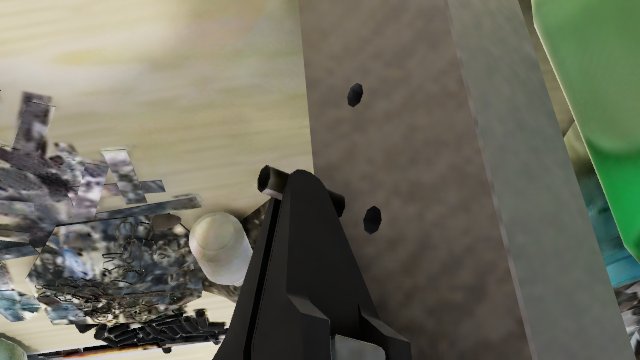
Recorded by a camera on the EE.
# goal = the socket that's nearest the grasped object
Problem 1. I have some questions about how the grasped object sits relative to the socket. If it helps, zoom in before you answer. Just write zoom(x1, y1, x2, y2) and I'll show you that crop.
zoom(220, 80, 450, 310)
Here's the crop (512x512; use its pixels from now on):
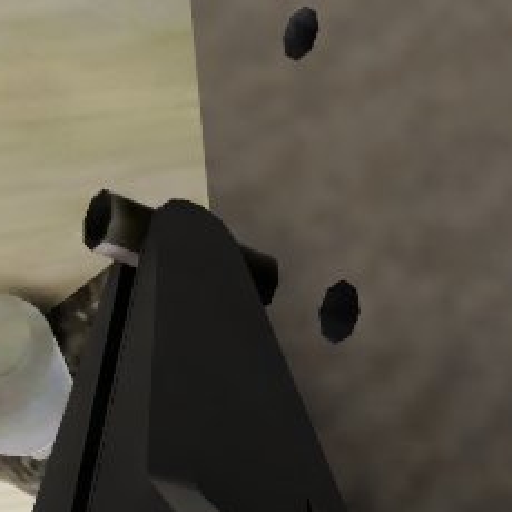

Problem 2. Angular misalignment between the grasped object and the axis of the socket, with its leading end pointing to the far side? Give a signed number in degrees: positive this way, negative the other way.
-5

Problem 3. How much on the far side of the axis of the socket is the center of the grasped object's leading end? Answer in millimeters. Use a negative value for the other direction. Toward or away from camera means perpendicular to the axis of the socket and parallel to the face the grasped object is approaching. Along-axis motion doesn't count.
-2.6
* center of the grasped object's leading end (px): (263, 282)
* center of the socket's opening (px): (339, 311)
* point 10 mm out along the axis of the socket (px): (255, 279)
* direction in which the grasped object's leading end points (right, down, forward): [0.80, 0.32, 0.51]
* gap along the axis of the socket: 11.2 mm
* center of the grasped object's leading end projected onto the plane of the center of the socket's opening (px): (357, 319)
